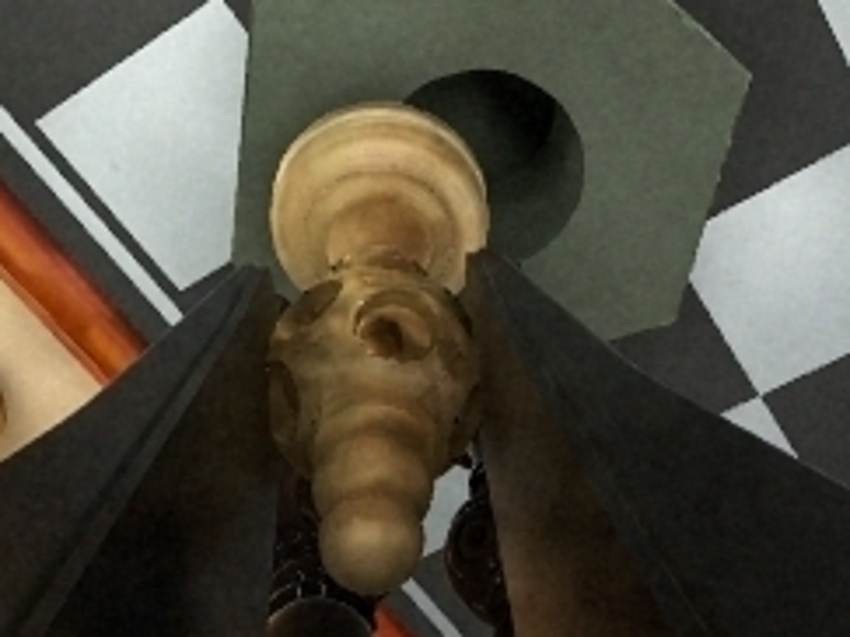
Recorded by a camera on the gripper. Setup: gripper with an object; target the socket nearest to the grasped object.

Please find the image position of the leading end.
(381, 199)

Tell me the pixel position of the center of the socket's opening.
(478, 175)

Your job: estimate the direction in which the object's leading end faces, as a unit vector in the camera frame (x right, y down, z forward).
[0.01, -0.43, 0.90]

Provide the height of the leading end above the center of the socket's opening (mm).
5 mm

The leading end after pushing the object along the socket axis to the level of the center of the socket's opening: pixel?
(382, 186)

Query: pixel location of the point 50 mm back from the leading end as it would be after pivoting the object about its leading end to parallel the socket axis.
(365, 436)

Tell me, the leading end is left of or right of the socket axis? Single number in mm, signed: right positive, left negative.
-13

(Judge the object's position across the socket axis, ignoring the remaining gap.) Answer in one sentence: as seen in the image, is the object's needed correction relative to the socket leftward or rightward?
Its needed correction is rightward.

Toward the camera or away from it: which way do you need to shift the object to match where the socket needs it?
Toward

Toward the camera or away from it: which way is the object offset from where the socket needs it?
Away

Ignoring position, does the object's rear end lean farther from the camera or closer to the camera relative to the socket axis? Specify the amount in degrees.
closer, 0.2 deg

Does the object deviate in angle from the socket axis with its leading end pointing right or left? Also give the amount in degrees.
left, 0.5 deg

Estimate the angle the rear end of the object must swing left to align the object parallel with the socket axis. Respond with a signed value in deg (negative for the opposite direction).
0.5
